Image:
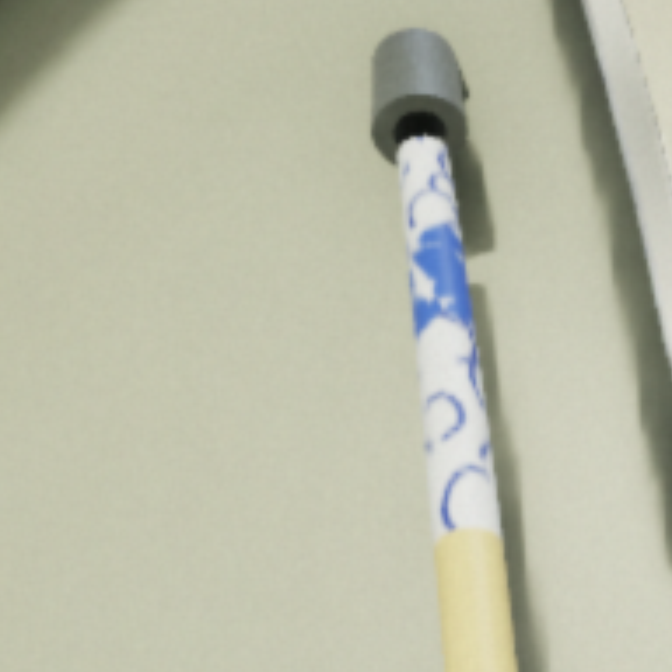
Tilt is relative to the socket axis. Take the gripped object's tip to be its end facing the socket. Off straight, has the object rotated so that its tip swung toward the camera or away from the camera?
Toward the camera
